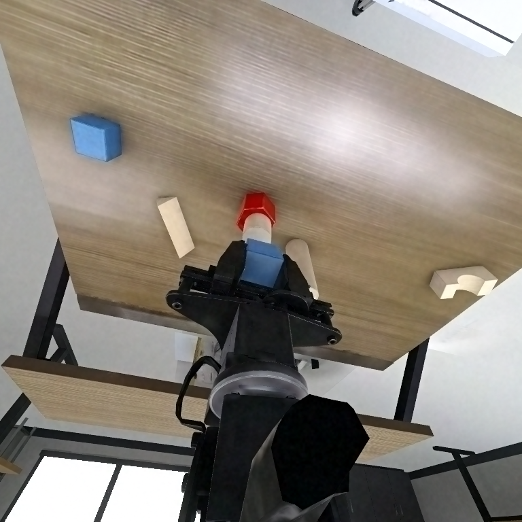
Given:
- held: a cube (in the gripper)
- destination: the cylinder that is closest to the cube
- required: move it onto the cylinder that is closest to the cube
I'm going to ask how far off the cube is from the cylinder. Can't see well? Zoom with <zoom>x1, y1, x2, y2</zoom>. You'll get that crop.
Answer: <zoom>200, 190, 310, 300</zoom>
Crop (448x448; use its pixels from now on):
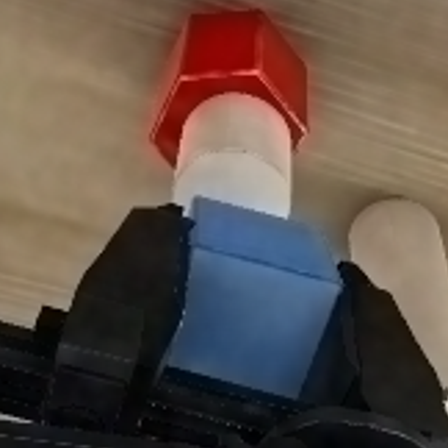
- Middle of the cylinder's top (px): [230, 202]
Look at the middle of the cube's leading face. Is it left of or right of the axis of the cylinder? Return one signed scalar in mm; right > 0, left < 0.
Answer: 3.6
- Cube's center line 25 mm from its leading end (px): [244, 321]
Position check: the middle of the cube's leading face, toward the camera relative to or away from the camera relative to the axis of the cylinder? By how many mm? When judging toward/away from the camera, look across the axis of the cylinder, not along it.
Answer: Toward, 5.1 mm
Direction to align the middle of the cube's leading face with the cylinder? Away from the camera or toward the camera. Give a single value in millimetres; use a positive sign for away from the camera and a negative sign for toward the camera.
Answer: 5.1
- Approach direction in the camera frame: [0.04, -0.62, 0.78]
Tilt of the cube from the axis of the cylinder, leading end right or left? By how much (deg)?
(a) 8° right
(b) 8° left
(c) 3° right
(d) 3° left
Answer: d
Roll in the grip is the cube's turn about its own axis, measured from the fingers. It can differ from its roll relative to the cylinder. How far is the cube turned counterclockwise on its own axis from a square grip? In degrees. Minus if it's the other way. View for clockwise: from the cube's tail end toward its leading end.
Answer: 1
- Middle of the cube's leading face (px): [240, 269]
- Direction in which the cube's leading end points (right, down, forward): [-0.04, -0.41, 0.91]
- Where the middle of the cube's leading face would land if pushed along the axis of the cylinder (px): [247, 185]
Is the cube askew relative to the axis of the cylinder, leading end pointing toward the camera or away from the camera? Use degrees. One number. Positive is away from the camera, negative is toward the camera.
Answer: 15
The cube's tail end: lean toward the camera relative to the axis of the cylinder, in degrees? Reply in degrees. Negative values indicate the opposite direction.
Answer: 15
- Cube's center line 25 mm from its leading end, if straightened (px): [234, 349]
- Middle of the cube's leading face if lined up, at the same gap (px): [222, 286]
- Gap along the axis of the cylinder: 32.9 mm
